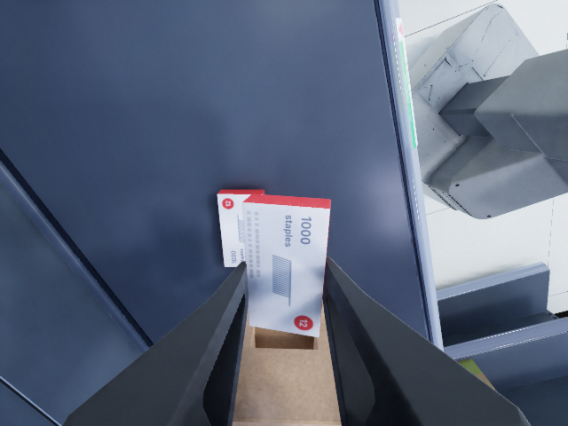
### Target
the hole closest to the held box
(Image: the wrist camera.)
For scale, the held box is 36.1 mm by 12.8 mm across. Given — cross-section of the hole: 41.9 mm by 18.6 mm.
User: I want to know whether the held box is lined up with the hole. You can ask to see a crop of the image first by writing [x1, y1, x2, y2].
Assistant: [110, 126, 410, 426]
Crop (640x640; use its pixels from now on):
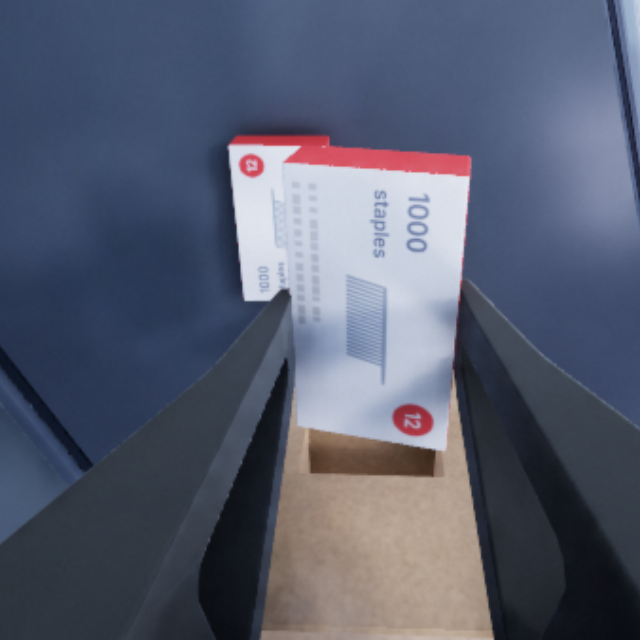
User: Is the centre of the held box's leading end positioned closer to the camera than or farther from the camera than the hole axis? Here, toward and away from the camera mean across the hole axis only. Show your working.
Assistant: Leading end at (374, 418), hole at (372, 447)
Gap along the axis ≈ 30.2 mm
Pushed straight in, it lands at (372, 503)
Its miss has a component of 55.9 px closer to the camera
Scale that way ≈ 3.16 px/mm
Offset = 55.9 / 3.16 = 17.7 mm
Final answer: closer
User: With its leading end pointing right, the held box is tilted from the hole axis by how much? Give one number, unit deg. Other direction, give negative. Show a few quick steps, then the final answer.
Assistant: Leading end at (374, 418)
50 mm back along its center line: (377, 236)
If it were straight, that would be at (378, 237)
The difference has a component of 1.1 px left
At about 4.73 px/mm, that's 1.1 / 4.73 = 0.2 mm
Its tail end leans asin(0.2 / 50) = 0° that way
Final answer: 0
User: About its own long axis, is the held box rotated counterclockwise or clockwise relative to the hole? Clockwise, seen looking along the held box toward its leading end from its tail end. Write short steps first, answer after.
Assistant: Across its leading end, its midline runs from (304, 406) to (447, 430)
Matched to the hole, that would run from (301, 416) to (447, 420)
So it's rolled about 10° clockwise
Final answer: clockwise
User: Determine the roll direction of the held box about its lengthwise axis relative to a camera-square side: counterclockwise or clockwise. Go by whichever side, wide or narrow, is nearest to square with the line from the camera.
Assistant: clockwise
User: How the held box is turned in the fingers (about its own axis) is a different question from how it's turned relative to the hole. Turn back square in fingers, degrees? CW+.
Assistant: -11°
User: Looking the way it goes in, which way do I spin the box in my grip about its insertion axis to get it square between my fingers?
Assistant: Counterclockwise
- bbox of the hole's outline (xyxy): [298, 420, 444, 477]
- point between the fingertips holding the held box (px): (373, 303)
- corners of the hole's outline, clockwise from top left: (307, 420), (438, 424), (444, 477), (298, 473)
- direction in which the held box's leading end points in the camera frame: [-0.01, 0.93, 0.36]
